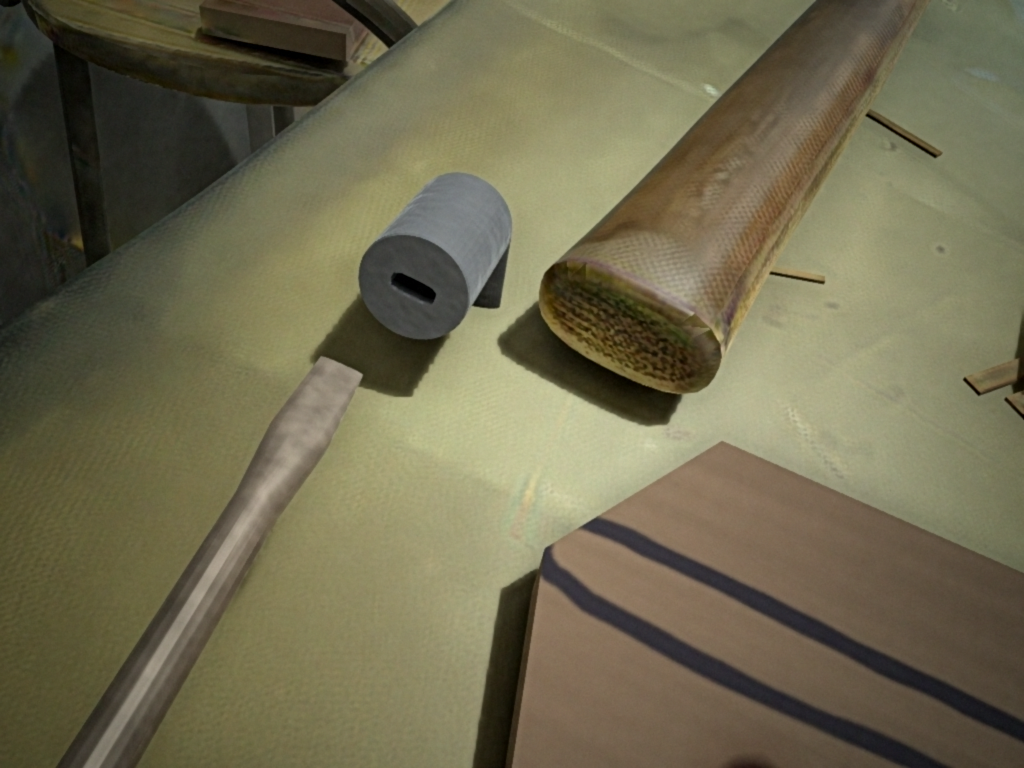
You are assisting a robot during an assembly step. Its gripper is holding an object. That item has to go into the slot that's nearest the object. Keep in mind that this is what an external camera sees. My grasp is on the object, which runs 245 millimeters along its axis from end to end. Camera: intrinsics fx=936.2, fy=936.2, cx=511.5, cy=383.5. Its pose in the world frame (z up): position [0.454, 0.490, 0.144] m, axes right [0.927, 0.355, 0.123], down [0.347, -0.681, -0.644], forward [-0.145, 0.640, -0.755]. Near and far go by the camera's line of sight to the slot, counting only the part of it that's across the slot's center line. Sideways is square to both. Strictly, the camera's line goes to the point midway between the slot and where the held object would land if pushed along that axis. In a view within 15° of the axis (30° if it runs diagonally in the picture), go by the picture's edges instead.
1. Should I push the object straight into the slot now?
Not yet. Swing the object's rear end 4° left and 3° to the far side, pivoting on its leading end. Shift the object 2 mm right and 2 mm to the far side. Then push it straight in.
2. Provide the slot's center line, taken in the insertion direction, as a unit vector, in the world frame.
[-0.07, 0.97, -0.25]
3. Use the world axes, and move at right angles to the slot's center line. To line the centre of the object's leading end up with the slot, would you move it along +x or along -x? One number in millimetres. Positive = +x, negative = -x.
1
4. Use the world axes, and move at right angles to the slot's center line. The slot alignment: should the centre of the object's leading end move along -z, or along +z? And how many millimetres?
-z, 3 mm
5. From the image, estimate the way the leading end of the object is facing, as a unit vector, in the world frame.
[-0.15, 0.95, -0.26]
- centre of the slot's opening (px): (412, 288)
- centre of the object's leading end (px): (341, 367)
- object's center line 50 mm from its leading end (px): (188, 616)
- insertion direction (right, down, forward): [0.24, -0.53, 0.81]
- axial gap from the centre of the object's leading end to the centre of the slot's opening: 32 mm
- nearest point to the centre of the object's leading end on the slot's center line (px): (342, 383)
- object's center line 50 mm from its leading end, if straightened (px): (154, 610)
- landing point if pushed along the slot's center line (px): (412, 275)
